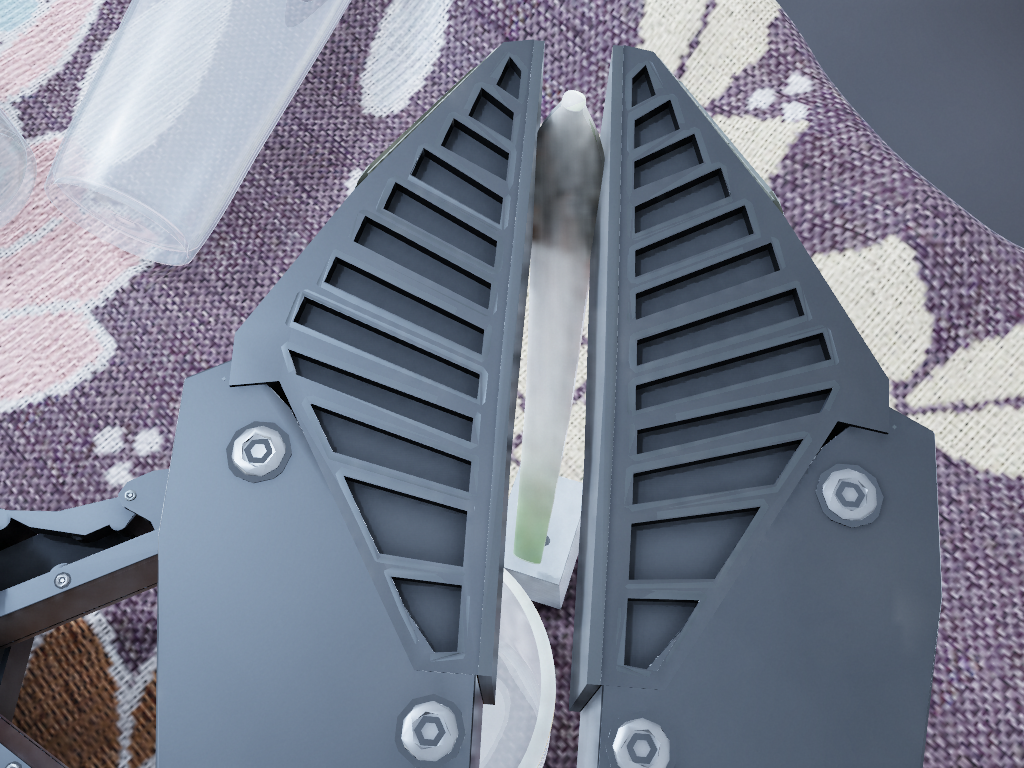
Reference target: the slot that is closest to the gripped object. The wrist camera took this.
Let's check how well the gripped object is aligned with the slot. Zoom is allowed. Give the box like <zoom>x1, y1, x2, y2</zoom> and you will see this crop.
<zoom>460, 530, 580, 650</zoom>
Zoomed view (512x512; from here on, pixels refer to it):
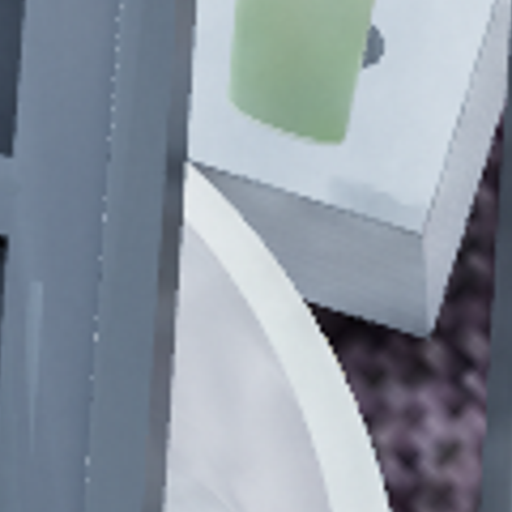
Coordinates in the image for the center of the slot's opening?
(310, 29)
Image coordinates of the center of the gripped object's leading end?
(286, 119)
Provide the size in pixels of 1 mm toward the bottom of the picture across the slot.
13.8
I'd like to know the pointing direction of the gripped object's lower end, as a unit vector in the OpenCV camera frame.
[-0.01, 0.40, 0.92]
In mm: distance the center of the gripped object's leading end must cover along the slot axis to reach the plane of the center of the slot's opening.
Unclear from nearly end-on: probably 1 to 31 mm. A side view would help.
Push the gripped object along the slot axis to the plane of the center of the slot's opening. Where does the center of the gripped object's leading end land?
(293, 160)
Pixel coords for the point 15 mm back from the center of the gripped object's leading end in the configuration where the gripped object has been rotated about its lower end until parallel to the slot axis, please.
(276, 63)
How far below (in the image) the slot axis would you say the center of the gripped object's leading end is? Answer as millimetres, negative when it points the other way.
9.3
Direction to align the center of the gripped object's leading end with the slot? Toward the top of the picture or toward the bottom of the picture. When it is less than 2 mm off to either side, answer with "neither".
Up
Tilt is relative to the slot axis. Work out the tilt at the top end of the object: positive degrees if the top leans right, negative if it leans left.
+4°
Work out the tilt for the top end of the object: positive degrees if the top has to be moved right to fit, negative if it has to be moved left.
-4°
